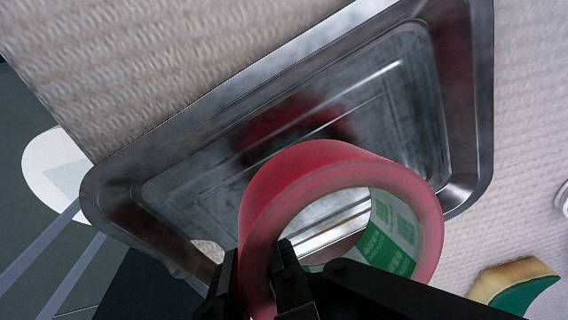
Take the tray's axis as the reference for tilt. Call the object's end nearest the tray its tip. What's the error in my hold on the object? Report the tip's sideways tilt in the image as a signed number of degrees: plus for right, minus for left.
-8.1°
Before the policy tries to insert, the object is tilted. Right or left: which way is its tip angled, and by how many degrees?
Left, 8.1 degrees
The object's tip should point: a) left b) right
b
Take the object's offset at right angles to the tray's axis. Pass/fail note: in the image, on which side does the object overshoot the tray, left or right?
Left
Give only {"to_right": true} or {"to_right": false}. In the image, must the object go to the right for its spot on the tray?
{"to_right": true}
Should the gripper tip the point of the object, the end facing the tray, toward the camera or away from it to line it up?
Toward the camera
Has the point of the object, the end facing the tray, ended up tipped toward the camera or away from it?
Away from it
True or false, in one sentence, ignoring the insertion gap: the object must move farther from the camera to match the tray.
False, it must not move farther from the camera.
